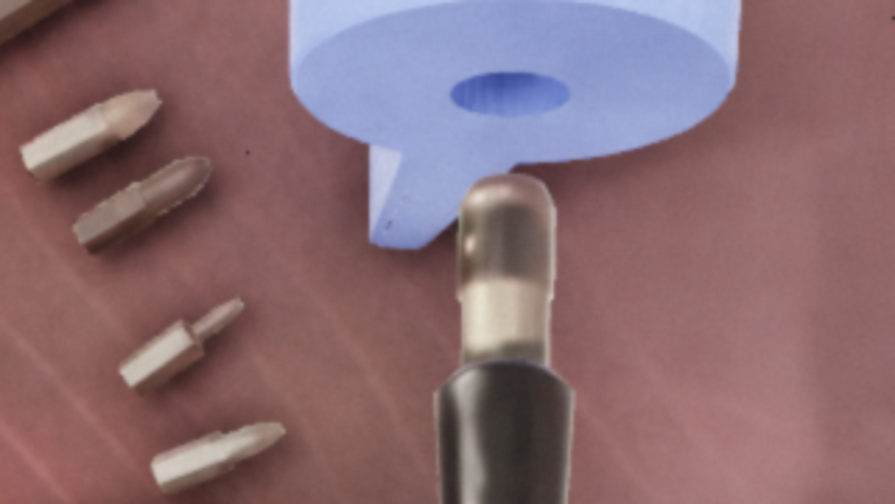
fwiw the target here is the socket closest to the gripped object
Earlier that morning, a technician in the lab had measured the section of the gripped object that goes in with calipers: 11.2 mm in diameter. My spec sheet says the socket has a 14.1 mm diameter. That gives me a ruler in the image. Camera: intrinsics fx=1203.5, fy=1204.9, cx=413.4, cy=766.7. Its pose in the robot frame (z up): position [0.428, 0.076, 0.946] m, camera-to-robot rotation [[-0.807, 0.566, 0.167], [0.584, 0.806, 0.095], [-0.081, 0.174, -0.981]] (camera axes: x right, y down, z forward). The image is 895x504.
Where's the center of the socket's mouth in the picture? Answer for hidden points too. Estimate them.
[509, 95]
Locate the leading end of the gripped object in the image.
[507, 191]
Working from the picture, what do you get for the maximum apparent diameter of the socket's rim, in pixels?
121 px
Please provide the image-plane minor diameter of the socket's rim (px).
45 px
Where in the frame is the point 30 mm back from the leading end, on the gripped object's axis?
[501, 451]
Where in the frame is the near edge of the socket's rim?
[510, 71]
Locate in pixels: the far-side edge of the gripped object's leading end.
[506, 212]
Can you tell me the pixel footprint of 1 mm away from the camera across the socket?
3.2
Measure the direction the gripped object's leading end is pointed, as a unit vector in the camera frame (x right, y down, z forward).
[0.02, -1.00, -0.01]
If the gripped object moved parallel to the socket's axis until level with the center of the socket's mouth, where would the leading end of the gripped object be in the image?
[510, 82]
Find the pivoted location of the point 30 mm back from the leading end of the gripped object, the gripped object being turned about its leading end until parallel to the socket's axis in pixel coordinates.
[498, 458]
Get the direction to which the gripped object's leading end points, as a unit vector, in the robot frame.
[-0.58, -0.79, -0.17]
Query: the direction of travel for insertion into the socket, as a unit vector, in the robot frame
[-0.60, -0.80, 0.00]
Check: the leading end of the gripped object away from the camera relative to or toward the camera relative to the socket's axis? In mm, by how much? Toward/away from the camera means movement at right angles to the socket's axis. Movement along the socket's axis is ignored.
Toward, 3.9 mm
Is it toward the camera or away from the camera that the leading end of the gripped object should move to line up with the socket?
Away
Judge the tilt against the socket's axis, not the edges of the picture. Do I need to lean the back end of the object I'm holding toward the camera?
No.
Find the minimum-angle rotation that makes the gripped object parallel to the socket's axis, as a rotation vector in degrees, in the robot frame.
[-8, 6, -1]
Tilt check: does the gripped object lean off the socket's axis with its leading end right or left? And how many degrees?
Left, 1 deg
